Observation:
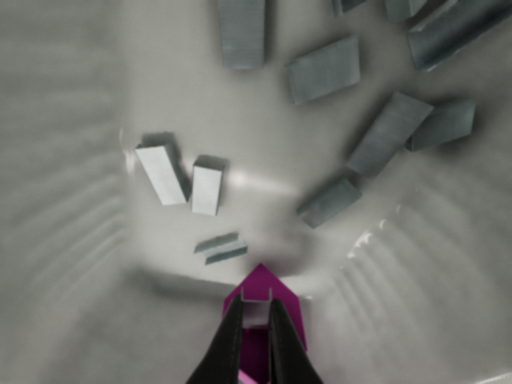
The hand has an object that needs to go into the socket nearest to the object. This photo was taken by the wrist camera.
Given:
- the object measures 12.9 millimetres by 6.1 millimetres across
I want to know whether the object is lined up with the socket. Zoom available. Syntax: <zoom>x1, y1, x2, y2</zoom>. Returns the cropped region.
<zoom>200, 260, 300, 360</zoom>
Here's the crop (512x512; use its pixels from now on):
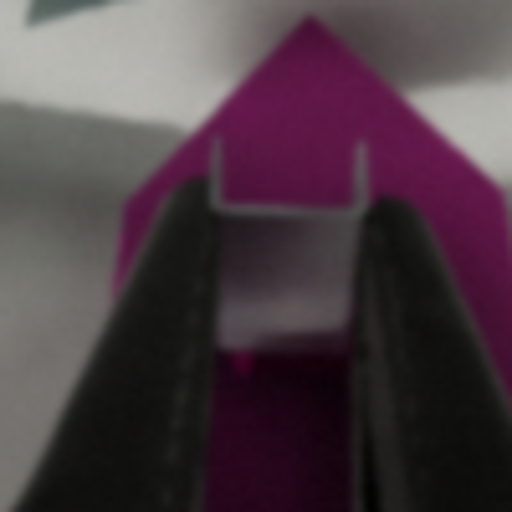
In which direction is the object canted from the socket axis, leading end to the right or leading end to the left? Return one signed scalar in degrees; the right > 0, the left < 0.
-5
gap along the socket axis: 1 mm
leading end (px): [283, 316]
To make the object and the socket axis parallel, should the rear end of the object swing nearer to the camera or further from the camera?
further
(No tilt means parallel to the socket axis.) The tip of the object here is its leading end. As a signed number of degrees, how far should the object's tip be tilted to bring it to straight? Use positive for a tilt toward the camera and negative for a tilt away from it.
+2°
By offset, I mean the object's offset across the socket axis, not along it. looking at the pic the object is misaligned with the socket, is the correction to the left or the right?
to the right
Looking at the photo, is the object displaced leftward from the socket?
Yes
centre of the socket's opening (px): [313, 317]
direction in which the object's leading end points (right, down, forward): [-0.02, 0.81, 0.59]
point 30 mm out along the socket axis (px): [291, 164]
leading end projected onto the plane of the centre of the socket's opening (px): [283, 320]
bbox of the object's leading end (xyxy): [216, 281, 348, 353]
